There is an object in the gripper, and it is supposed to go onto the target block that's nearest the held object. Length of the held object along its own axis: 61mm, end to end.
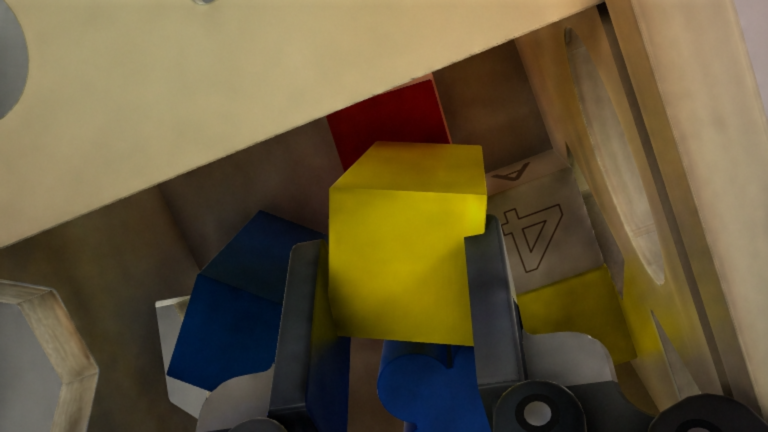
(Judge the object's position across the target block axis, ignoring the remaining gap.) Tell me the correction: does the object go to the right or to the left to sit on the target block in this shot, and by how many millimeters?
To the left, 4.4 millimeters
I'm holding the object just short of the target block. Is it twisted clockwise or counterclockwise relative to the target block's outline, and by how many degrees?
Clockwise, 19 degrees.
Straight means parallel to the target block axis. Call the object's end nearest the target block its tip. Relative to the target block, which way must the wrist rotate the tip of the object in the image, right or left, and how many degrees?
Left, 3 degrees
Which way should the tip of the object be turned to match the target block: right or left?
Left
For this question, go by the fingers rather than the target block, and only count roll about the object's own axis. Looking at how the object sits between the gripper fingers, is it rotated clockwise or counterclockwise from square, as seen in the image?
Clockwise
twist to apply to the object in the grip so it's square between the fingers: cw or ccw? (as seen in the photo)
ccw
